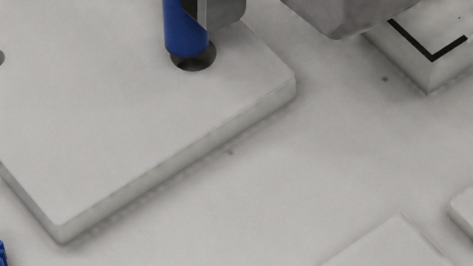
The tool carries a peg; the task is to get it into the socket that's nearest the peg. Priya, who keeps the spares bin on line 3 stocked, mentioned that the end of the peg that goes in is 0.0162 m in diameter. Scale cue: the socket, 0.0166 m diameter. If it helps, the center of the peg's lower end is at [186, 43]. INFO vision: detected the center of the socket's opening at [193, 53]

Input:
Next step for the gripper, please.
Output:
Tilt the peg's upper end 7° toward the viewer, pivoting on its leading end. Move the peg 2.2 mm to the right and 2.3 mm toward the viewer. Then guide it straight in.

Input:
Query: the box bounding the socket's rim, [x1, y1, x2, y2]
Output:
[170, 35, 216, 71]

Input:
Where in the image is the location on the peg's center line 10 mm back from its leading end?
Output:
[185, 23]

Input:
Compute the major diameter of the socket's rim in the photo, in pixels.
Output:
46

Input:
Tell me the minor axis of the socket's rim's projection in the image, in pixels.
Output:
36

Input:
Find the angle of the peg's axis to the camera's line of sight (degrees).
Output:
46

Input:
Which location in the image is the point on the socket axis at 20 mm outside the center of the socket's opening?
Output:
[191, 18]

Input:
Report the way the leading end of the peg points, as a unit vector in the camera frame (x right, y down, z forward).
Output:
[0.02, 0.68, 0.73]

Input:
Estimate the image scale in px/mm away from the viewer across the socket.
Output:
2.1

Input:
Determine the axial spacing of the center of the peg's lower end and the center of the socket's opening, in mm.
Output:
2.9

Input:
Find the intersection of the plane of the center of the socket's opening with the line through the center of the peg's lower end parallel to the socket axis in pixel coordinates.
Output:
[186, 48]
